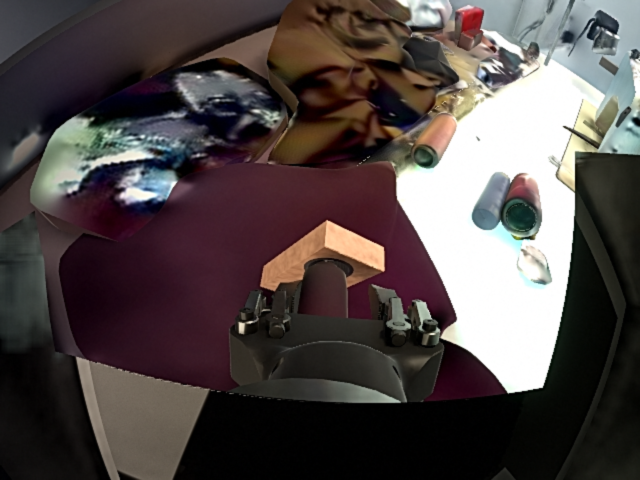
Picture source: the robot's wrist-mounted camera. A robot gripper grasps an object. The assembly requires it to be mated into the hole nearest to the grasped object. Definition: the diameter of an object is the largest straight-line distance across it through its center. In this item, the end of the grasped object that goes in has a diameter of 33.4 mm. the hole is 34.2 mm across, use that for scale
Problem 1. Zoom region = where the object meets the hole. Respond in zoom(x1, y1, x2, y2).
zoom(270, 220, 400, 350)
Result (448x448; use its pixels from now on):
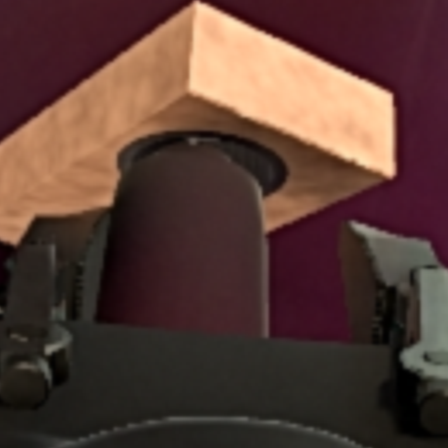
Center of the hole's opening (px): (201, 170)
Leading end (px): (191, 165)
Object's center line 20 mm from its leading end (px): (185, 238)
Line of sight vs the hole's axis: 64.4 degrees
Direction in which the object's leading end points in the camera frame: [0.08, -0.72, 0.69]
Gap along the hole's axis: 6.6 mm
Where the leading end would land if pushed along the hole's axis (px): (194, 139)
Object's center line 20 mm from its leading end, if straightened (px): (184, 248)
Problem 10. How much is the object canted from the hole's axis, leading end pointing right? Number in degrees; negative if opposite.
-0.2
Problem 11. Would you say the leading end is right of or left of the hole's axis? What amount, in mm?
2.4 mm left
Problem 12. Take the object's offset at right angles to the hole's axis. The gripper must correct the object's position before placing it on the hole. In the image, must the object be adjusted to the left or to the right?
To the right
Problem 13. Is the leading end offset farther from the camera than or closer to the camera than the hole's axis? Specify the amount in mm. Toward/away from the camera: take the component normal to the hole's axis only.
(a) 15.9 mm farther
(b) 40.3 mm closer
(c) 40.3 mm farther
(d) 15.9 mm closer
d
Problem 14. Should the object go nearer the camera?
No
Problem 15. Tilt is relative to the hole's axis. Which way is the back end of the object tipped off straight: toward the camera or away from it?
The back end is tipped toward the camera.
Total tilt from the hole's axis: 12.8 degrees
